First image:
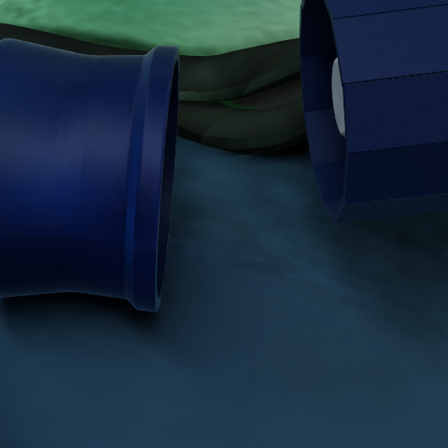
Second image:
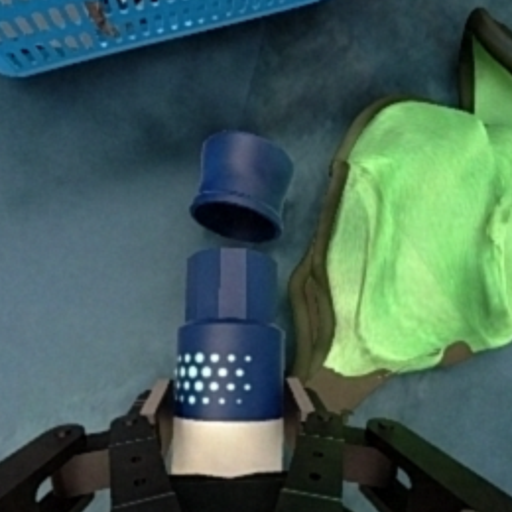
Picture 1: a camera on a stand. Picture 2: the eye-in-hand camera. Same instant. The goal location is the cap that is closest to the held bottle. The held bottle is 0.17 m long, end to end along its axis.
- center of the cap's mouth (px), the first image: (168, 180)
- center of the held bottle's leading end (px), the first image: (320, 100)
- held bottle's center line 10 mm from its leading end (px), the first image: (381, 92)
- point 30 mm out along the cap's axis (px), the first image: (340, 191)
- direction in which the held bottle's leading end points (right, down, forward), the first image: [-0.99, 0.11, 0.11]
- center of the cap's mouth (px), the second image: (235, 224)
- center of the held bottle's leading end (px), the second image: (232, 264)
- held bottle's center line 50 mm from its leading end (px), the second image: (229, 373)
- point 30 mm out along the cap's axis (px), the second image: (223, 282)
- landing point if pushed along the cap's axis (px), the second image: (243, 211)
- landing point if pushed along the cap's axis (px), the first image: (172, 92)
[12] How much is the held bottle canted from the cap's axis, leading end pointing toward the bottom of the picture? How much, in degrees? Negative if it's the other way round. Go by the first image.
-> 10
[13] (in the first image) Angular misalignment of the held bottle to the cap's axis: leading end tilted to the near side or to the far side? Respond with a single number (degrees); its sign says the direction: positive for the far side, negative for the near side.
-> -6
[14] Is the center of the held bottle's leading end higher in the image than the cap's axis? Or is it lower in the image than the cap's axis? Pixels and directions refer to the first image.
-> higher
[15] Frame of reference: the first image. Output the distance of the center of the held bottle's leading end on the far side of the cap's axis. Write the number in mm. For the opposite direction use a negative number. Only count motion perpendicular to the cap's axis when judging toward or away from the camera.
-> -9
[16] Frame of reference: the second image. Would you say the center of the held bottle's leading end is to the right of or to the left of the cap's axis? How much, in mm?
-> right, 2 mm
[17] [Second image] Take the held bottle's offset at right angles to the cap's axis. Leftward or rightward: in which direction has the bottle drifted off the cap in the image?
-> Rightward
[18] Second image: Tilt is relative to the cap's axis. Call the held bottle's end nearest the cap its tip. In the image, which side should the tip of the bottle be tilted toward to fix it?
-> Right
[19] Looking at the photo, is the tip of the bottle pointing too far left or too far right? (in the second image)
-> It's pointing too far left.
